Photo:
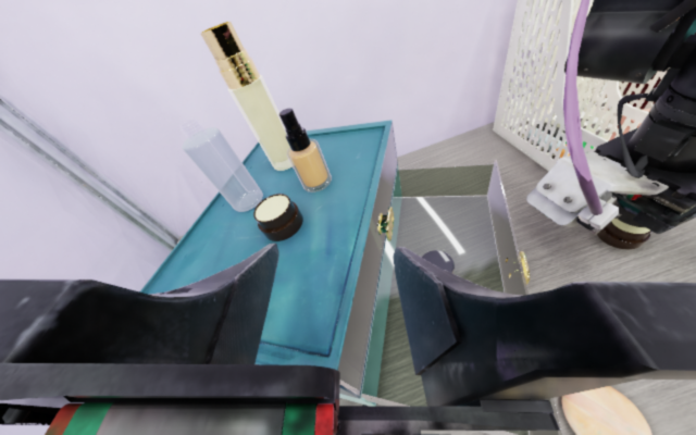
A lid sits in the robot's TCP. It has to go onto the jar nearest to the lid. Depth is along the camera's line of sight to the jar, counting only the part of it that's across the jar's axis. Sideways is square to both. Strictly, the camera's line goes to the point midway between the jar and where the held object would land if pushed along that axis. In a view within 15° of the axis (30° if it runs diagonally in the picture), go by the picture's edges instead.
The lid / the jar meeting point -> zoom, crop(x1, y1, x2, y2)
crop(570, 180, 680, 290)
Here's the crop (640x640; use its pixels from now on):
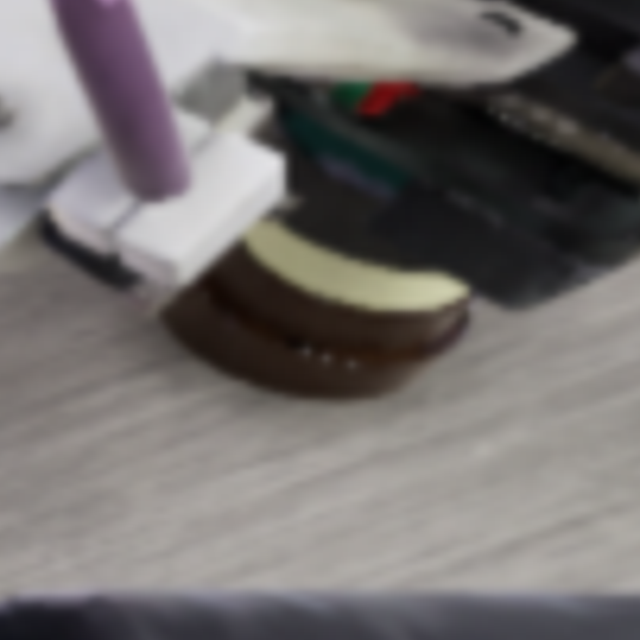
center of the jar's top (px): (356, 241)
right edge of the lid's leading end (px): (524, 252)
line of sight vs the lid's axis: 54 degrees
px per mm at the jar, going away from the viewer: 3.6
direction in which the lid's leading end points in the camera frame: [0.17, 0.67, 0.73]
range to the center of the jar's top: 46.9 cm
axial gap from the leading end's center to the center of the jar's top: 22.1 mm
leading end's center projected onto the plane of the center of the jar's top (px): (314, 259)

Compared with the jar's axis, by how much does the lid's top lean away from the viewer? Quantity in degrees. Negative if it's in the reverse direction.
+4

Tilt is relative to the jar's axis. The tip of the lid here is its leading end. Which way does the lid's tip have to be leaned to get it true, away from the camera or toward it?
Away

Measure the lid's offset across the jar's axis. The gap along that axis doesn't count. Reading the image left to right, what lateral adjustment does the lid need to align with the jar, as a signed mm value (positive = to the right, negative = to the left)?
+3.1 mm

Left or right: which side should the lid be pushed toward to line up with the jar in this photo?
right

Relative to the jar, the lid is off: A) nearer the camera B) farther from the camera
A

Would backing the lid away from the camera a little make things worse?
No
